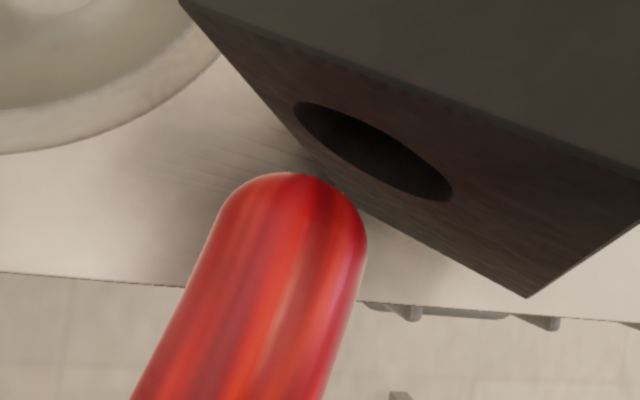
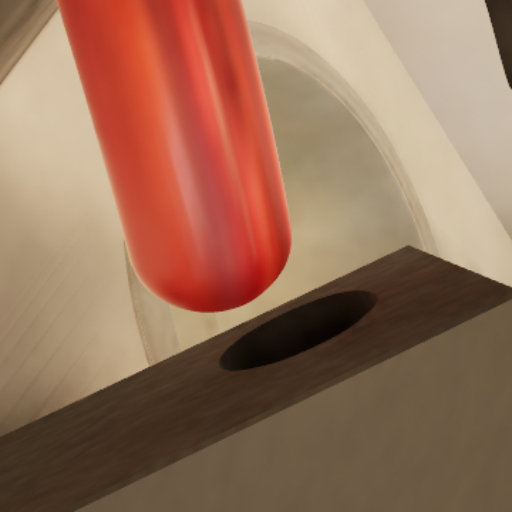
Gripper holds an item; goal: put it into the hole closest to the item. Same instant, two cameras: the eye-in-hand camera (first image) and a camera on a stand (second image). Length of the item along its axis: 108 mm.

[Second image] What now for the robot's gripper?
Swing the item's tail end 8° to the left and 6° away from the viewer, pivoting on its leading end. Move the item 8.0 mm to the right and 6.9 mm toward the viewer. Then guide it straight in.
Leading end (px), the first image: (325, 185)
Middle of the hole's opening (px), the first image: (370, 154)
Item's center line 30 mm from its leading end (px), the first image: (236, 345)
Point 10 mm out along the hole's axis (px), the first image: (336, 210)
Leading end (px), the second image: (231, 305)
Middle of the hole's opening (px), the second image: (298, 328)
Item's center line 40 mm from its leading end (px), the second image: (158, 58)
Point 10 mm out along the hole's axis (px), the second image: (272, 270)
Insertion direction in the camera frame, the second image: [0.39, 0.89, 0.22]
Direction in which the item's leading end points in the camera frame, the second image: [0.24, 0.92, 0.30]
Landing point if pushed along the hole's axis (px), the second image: (248, 340)
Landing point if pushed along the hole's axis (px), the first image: (344, 155)

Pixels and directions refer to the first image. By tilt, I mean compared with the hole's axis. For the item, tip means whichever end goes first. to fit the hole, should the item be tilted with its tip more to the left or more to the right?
right

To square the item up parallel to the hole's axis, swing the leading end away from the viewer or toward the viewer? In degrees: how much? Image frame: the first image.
Toward, 10°

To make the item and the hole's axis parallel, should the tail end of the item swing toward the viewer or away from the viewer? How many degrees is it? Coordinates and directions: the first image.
Away, 10°

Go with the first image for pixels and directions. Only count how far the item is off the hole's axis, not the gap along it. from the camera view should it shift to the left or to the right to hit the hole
to the right
